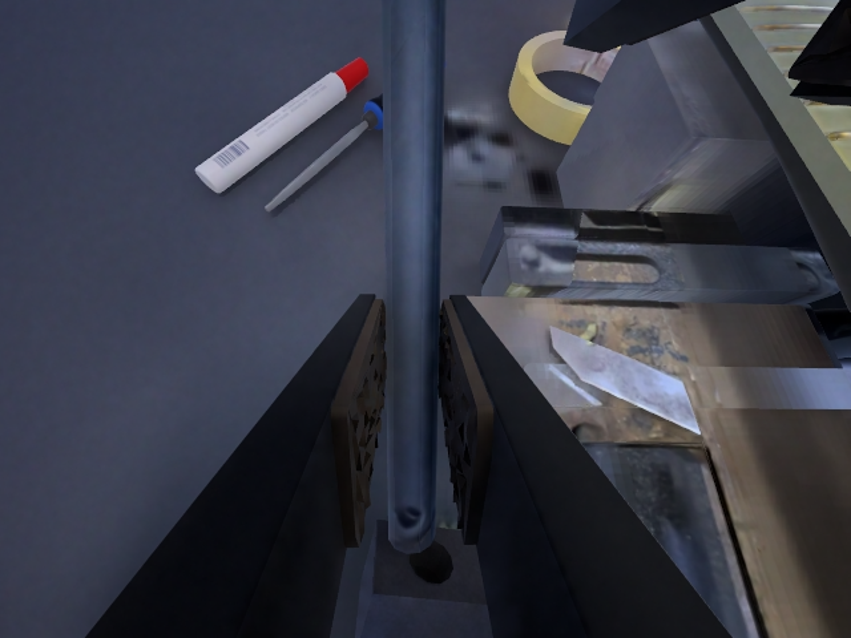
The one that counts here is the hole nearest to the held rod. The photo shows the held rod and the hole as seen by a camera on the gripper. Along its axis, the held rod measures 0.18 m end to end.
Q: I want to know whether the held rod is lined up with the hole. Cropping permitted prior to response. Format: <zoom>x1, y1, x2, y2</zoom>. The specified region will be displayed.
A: <zoom>250, 288, 600, 638</zoom>
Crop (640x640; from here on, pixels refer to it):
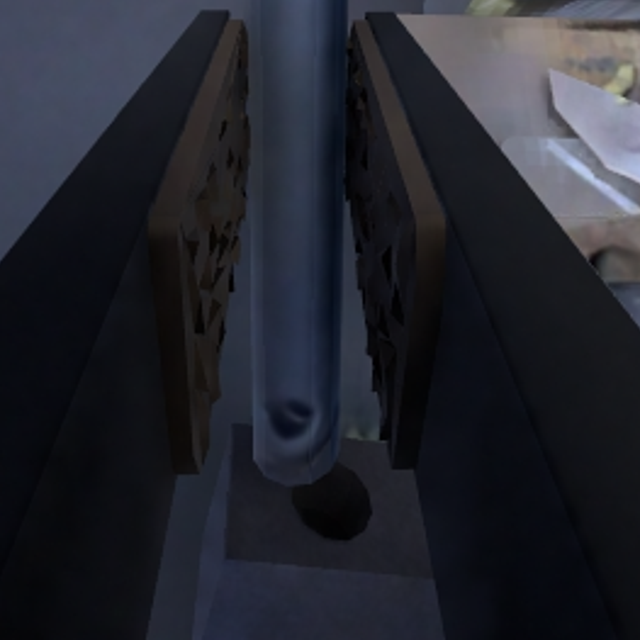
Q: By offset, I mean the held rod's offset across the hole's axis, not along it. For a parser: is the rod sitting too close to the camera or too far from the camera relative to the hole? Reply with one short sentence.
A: It is too close to the camera.
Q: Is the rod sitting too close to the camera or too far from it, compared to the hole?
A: Too close
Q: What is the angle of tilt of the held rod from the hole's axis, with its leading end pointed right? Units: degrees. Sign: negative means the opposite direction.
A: +13
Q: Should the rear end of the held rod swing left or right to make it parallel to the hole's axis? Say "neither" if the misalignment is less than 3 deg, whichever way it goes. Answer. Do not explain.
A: right
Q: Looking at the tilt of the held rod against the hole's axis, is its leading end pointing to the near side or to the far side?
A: far side
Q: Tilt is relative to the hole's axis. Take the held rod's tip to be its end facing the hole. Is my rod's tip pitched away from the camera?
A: Yes.
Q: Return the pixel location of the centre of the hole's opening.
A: [331, 496]
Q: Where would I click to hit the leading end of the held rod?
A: [295, 445]
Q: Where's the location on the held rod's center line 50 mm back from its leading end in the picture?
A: [297, 152]
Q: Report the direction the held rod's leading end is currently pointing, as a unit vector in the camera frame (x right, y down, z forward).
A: [-0.01, 0.98, 0.18]
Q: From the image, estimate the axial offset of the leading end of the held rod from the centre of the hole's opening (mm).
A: 13.0 mm
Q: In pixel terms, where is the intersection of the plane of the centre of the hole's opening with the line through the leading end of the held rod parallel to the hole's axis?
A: [276, 511]
